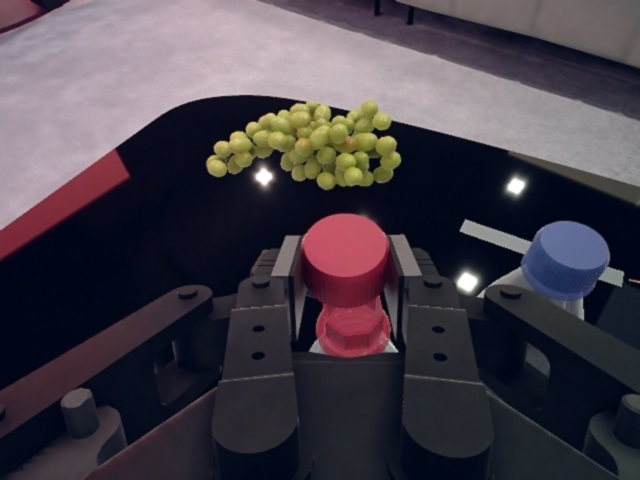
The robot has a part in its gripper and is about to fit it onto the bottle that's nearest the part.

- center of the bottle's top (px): (352, 308)
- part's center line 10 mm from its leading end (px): (345, 254)
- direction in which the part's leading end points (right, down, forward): [0.05, 0.64, 0.76]
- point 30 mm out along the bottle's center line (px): (351, 264)
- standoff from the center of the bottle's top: 24.8 mm
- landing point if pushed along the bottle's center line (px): (346, 307)
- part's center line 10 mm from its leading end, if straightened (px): (344, 254)
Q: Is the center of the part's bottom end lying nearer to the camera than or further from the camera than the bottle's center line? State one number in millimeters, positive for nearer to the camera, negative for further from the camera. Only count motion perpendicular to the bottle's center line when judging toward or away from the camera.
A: -0.5
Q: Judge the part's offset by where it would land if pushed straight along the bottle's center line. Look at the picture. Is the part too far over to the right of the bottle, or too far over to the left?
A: left
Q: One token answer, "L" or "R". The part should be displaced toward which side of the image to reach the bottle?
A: R
